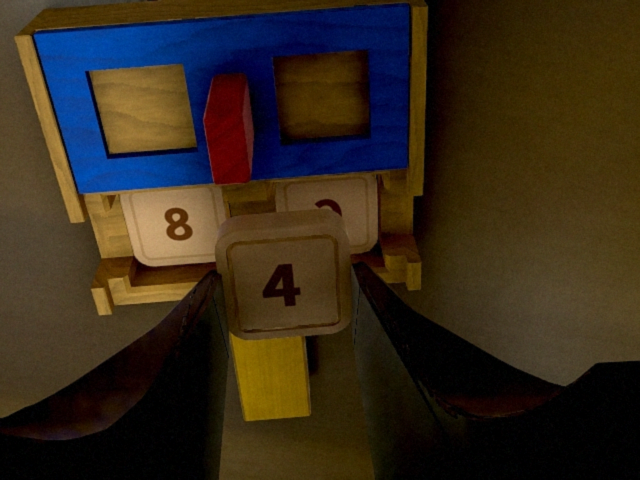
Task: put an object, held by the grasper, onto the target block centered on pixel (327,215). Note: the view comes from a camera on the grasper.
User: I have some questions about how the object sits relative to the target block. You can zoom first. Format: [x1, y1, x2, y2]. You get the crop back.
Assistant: [150, 20, 500, 370]
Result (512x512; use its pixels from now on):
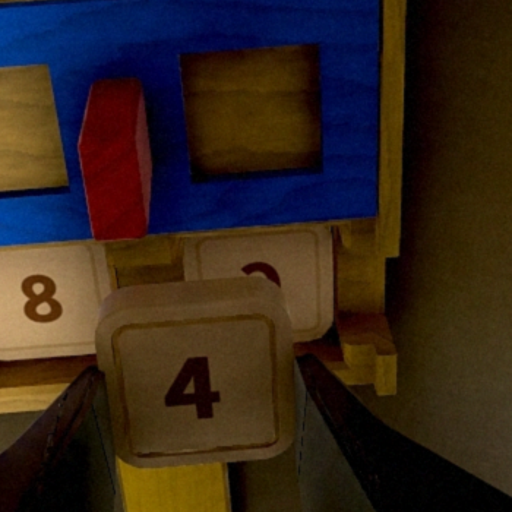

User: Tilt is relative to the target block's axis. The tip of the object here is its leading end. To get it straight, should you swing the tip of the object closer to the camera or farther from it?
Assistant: closer

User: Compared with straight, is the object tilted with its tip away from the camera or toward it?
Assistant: It's tilted with its tip away from the camera.

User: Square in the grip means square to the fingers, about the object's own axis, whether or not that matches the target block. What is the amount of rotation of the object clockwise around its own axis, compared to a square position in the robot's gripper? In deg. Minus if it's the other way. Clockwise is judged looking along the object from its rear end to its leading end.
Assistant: -2

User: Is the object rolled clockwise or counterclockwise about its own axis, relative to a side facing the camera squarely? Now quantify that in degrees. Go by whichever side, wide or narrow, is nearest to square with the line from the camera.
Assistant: counterclockwise, 3°

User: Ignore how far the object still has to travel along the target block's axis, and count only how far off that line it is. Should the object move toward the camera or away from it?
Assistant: away

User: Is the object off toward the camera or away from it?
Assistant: toward

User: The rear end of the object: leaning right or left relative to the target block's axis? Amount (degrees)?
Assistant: right, 1°

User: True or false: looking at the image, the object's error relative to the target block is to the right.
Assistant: False

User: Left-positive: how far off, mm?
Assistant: 11.3 mm

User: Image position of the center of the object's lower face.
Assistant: [198, 361]

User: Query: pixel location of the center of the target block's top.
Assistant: [259, 286]

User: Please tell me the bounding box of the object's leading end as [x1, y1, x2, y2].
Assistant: [92, 271, 293, 445]

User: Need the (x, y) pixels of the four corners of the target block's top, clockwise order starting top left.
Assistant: [178, 226], [332, 213], [335, 341], [192, 352]

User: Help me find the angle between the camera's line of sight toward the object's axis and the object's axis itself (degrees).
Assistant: 31°

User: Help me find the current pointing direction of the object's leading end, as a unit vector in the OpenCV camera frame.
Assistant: [-0.06, -0.48, 0.87]

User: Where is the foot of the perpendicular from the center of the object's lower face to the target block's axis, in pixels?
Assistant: [275, 413]

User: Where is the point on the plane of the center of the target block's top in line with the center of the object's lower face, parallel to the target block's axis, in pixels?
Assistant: [195, 239]
